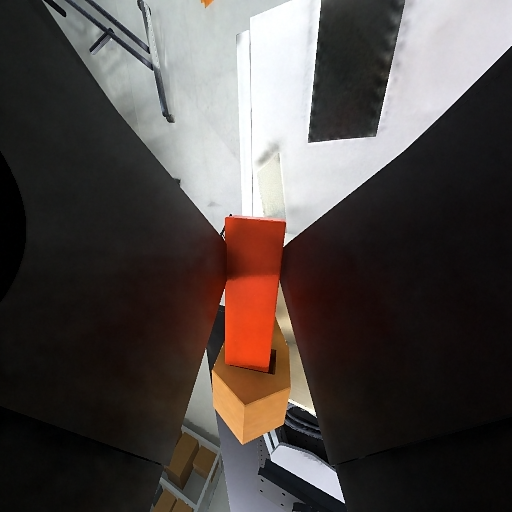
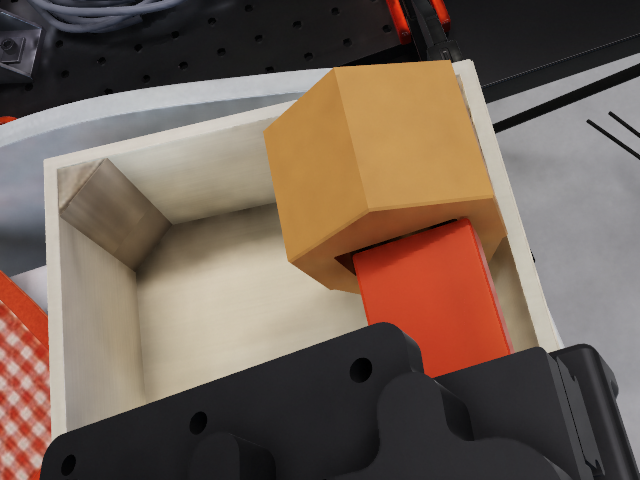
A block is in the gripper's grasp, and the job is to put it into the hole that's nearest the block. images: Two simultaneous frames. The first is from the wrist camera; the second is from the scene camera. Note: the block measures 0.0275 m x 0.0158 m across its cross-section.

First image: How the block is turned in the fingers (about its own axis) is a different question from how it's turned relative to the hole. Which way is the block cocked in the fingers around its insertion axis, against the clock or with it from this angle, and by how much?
With the clock, 10°
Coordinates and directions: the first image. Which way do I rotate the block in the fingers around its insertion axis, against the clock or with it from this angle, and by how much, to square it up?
Against the clock, 10°
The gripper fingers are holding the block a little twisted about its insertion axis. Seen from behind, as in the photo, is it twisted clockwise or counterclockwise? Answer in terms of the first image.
Clockwise
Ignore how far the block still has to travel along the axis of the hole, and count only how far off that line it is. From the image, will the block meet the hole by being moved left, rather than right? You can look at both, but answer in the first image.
No
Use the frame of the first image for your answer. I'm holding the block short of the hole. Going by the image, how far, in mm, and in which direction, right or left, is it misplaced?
3.7 mm, left
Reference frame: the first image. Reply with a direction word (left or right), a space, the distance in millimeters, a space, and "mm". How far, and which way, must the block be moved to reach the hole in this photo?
right 3.7 mm
